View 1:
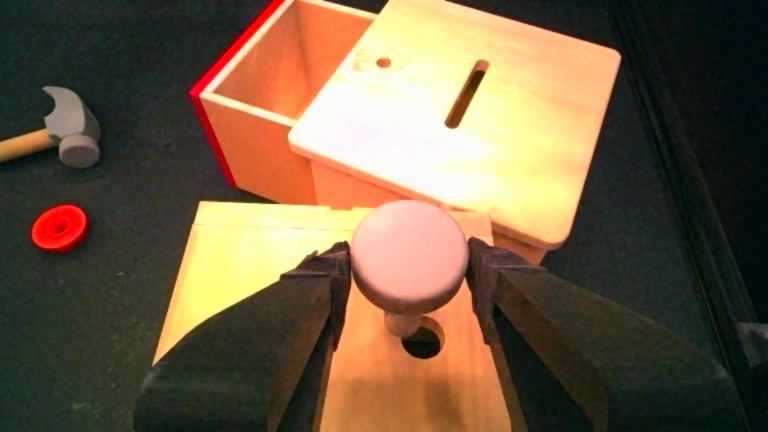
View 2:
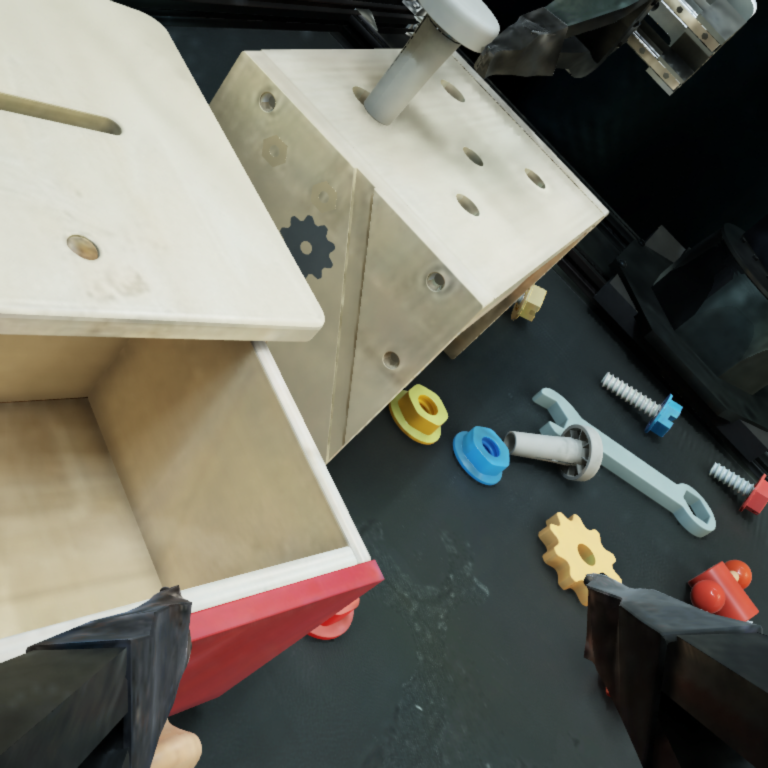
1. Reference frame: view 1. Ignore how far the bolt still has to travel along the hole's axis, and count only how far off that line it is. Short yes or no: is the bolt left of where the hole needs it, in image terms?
Yes

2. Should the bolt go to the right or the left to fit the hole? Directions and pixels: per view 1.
It should go to the right.

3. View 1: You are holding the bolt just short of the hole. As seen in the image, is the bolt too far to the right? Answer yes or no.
No

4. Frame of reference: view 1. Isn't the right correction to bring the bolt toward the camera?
Yes

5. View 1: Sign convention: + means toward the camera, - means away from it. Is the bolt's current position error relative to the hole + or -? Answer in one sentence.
The error is -.

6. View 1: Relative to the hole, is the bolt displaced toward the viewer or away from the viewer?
Away from the viewer
